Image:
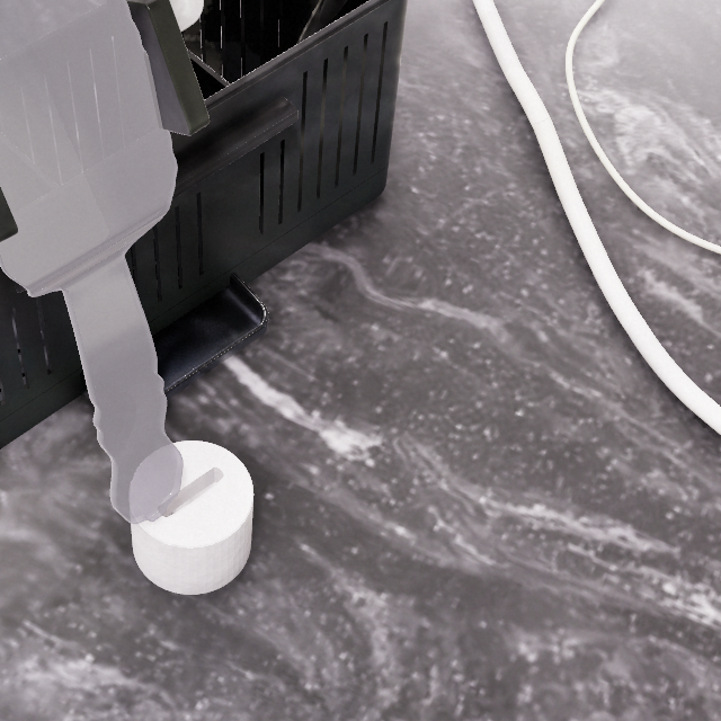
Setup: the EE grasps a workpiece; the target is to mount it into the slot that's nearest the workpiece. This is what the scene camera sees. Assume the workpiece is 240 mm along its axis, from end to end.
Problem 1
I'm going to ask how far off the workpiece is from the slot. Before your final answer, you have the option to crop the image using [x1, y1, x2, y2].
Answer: [20, 350, 320, 650]
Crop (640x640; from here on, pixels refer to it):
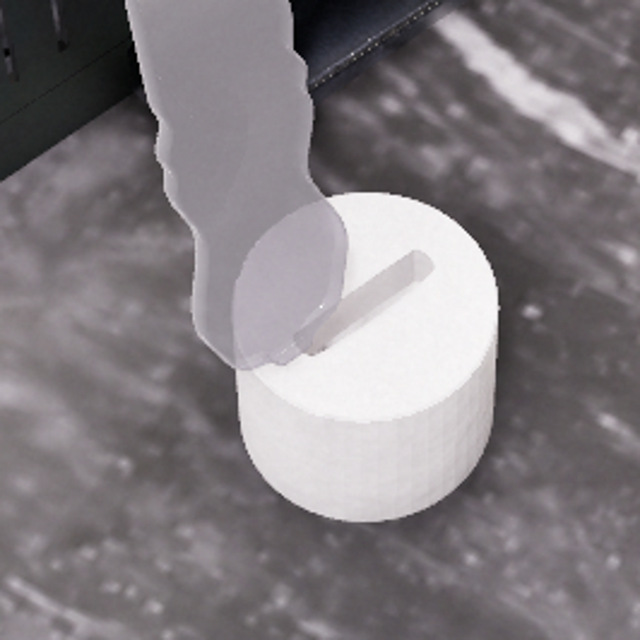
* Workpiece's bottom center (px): (292, 355)
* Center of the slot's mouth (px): (365, 303)
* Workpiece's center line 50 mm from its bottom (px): (240, 135)
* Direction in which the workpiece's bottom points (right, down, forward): [0.06, 0.70, 0.71]
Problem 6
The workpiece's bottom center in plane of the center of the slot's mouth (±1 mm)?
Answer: Yes
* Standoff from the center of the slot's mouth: 0.0008 m
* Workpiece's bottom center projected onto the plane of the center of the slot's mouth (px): (292, 358)
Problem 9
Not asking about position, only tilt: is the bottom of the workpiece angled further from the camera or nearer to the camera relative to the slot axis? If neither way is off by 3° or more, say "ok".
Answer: Nearer
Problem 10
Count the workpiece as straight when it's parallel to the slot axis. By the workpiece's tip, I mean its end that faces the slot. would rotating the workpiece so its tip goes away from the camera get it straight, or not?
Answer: yes
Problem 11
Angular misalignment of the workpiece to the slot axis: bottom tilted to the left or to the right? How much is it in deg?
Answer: Right, 7°
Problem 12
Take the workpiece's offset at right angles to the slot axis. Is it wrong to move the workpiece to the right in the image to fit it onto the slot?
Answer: No
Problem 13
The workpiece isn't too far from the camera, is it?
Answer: No, it isn't.
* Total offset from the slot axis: 0.0148 m
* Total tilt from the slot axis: 12°
